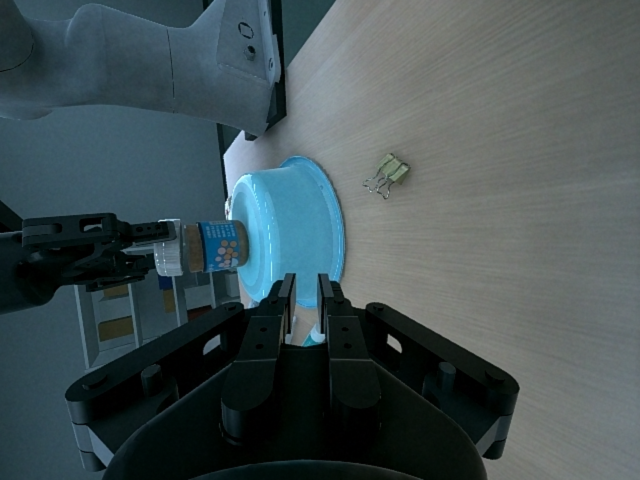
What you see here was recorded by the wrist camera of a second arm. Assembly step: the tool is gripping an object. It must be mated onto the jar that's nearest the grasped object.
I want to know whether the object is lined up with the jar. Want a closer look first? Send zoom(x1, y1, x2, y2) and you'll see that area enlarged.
zoom(120, 210, 230, 320)
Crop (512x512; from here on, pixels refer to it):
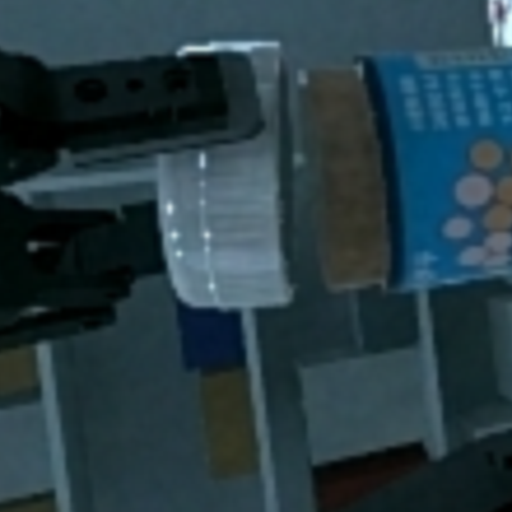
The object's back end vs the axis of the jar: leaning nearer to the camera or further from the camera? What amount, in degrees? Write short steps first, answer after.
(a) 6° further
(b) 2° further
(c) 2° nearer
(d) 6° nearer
If it were straight, the object would be seen about 87° from end-on
It's seen about 93° from end-on
Its back end leans 93 - 87 = 6° further from the camera, so its leading end points nearer to the camera
Answer: a
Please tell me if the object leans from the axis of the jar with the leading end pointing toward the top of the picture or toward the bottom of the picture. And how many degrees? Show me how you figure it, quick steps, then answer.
Leading end at [287, 173]
20 mm back along its center line: [198, 176]
If it were straight, that would be at [198, 182]
The difference has a component of 5.8 px toward the top of the picture
At about 3.83 px/mm, that's 5.8 / 3.83 = 1.5 mm
Its back end leans asin(1.5 / 20) = 4° that way, so its leading end points toward the bottom of the picture
Answer: Down, 4°
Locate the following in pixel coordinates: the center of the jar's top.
[314, 180]
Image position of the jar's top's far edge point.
[306, 181]
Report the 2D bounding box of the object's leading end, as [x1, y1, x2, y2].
[276, 43, 295, 303]
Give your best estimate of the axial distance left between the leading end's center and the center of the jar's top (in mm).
6.5 mm
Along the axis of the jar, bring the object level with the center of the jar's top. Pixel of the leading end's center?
[314, 170]
